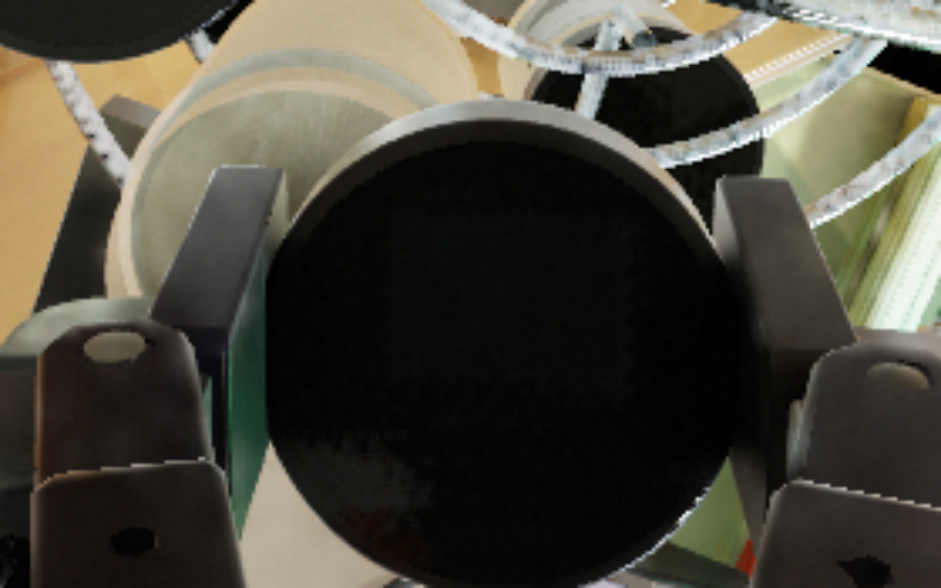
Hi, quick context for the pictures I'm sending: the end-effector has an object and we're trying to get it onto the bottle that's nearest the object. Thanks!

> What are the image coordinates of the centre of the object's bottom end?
(497, 325)
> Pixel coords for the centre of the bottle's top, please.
(304, 242)
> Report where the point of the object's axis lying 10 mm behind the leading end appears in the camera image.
(496, 357)
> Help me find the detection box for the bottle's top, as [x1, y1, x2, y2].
[140, 78, 471, 401]
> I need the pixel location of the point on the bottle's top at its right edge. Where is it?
(472, 251)
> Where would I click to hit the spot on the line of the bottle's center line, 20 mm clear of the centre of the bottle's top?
(291, 299)
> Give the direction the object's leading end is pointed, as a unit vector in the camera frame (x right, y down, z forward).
[0.10, -0.07, 0.99]
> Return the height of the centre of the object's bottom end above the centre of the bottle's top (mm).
23.3 mm
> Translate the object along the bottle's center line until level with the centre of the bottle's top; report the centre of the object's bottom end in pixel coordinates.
(487, 256)
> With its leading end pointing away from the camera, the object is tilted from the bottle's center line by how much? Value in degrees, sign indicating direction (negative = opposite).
2
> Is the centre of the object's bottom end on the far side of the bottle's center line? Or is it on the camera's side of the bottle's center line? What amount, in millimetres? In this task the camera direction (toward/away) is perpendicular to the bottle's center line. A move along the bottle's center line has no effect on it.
Far side, 0.4 mm
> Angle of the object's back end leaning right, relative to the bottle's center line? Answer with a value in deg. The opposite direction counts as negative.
-4
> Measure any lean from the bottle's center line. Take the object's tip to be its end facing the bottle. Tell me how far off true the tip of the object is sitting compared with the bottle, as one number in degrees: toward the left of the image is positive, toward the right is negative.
-4°
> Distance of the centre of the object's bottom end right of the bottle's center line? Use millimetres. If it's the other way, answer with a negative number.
20.7
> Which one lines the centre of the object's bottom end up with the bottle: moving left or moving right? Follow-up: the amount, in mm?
Left, 20.7 mm
